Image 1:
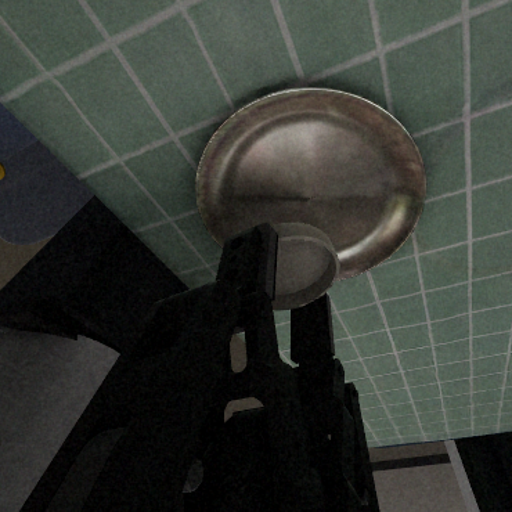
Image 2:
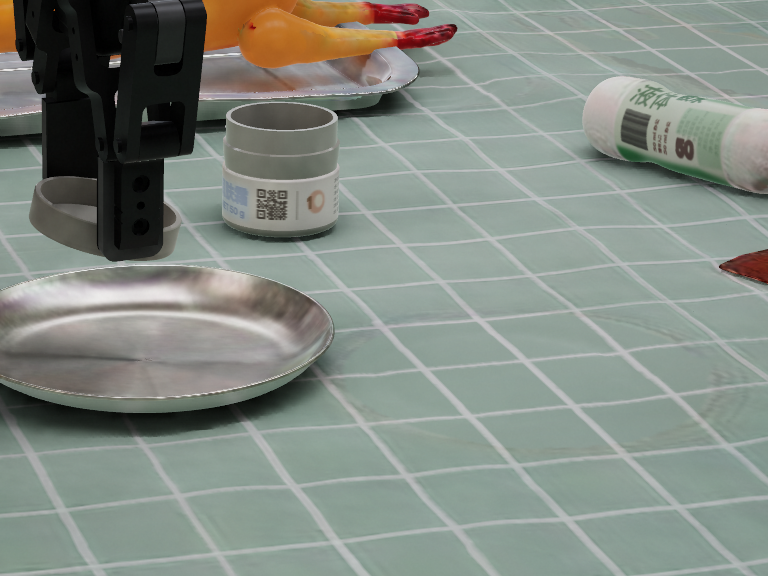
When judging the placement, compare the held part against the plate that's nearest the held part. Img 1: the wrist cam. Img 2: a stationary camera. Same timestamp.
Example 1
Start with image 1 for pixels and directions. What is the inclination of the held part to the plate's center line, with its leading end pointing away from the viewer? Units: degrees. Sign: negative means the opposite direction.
1
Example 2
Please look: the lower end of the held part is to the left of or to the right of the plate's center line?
left
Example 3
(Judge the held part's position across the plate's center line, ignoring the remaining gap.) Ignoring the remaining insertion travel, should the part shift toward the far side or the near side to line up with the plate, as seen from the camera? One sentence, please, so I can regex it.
It should shift toward the near side.
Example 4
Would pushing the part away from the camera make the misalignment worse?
Yes
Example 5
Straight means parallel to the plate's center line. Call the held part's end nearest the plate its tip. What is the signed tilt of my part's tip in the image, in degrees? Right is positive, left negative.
-13°
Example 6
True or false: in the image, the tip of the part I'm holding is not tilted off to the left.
False
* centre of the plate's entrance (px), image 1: (309, 210)
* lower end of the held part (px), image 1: (285, 261)
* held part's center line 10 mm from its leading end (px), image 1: (289, 275)
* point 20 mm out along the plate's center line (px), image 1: (310, 231)
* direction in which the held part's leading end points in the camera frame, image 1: [-0.23, -0.62, 0.75]
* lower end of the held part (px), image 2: (101, 233)
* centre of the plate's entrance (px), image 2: (140, 330)
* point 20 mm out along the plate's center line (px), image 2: (140, 278)
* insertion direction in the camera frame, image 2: [-0.03, 0.95, 0.32]
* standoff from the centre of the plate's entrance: 38.2 mm
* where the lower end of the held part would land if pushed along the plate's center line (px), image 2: (101, 334)
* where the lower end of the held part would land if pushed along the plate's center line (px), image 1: (288, 218)
